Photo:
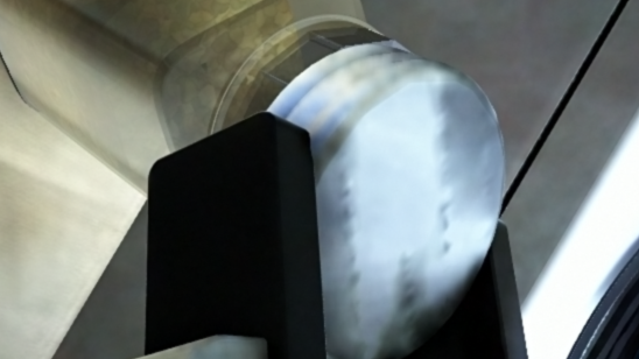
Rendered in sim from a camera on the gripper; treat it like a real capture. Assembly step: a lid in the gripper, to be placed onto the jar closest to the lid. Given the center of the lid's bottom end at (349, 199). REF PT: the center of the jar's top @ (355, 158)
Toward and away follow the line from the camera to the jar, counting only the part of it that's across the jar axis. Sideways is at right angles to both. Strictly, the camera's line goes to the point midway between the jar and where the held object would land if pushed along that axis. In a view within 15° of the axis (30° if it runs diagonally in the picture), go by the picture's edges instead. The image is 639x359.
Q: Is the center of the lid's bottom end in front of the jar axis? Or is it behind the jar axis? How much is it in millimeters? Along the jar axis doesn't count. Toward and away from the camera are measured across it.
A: in front, 8.8 mm

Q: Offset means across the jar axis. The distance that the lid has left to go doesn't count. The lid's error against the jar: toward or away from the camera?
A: Toward

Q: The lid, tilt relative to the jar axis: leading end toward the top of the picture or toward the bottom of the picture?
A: down

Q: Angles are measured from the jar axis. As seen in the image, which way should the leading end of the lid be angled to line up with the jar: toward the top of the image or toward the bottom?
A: top

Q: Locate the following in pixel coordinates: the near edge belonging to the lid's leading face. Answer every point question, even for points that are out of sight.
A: (245, 142)

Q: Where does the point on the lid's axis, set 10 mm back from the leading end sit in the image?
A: (401, 222)

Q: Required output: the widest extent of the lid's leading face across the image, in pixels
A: 315 px

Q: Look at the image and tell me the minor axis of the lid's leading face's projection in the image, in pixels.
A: 208 px

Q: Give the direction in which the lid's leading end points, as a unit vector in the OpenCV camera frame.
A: [-0.68, -0.29, 0.67]

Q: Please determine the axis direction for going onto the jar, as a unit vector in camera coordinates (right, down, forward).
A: [-0.64, -0.38, 0.67]

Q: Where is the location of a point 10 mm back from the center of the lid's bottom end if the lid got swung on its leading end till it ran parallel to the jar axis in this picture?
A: (398, 229)

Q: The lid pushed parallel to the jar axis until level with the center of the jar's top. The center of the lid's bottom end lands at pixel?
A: (302, 170)
